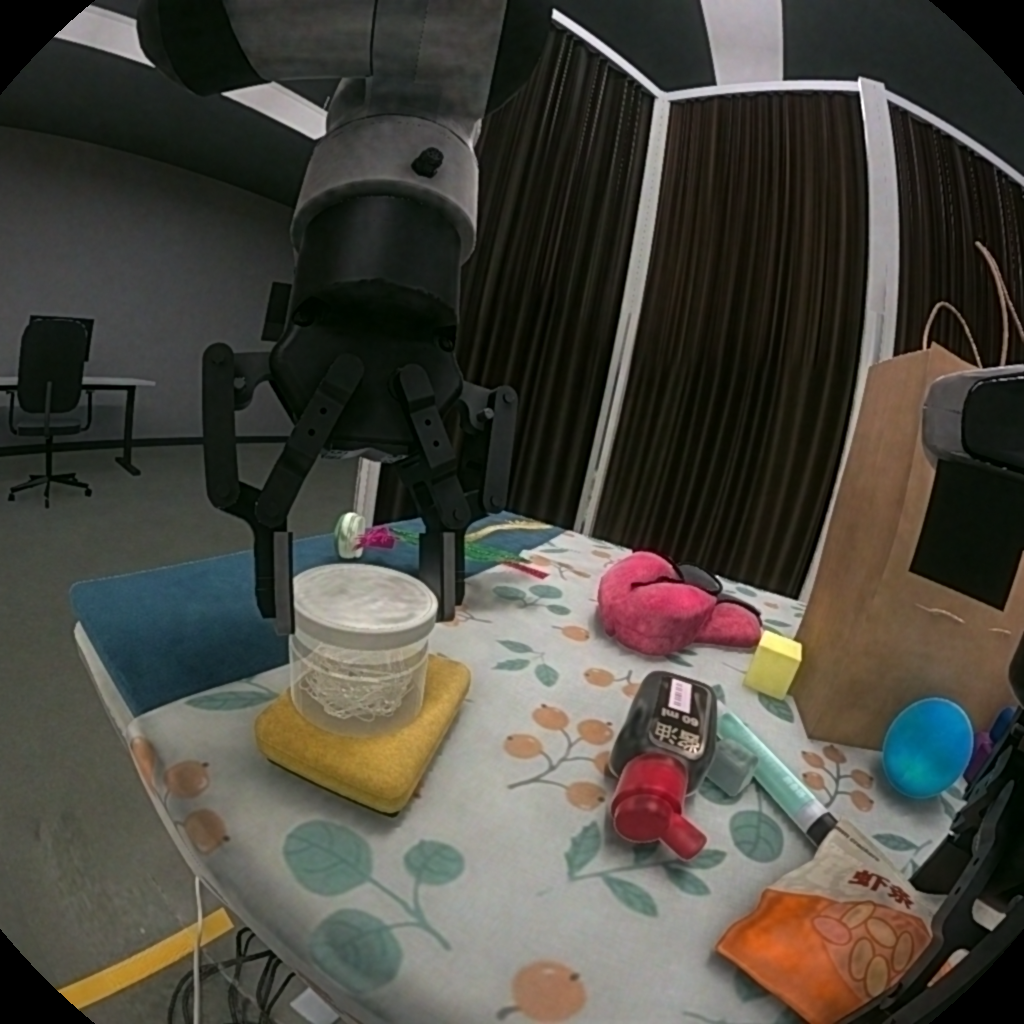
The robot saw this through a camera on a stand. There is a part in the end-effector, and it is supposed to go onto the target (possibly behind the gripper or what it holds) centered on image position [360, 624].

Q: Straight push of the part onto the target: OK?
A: Yes. It's lined up and straight, so push it straight on.

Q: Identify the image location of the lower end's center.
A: [361, 610]

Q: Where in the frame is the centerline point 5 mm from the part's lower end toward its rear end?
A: [362, 599]

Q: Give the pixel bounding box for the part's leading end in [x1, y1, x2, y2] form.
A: [286, 578, 435, 651]

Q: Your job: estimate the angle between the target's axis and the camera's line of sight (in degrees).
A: 61 deg

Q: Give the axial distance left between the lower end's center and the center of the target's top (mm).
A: 7 mm

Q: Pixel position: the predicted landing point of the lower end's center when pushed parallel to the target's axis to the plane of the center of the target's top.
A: [360, 624]

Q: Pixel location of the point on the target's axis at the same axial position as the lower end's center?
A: [361, 610]
